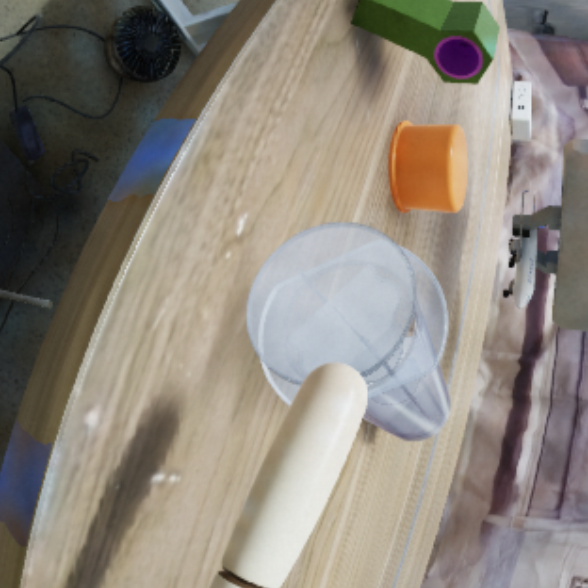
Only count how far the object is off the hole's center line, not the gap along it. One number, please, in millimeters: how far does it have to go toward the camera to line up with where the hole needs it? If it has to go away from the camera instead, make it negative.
-3 mm
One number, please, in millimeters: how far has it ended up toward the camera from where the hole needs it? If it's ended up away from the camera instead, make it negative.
+3 mm
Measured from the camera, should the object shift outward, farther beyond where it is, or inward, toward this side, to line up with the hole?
Outward
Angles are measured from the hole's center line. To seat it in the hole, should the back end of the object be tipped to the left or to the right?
right
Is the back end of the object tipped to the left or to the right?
left
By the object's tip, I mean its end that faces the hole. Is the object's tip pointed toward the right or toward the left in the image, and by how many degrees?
Toward the right, 3°
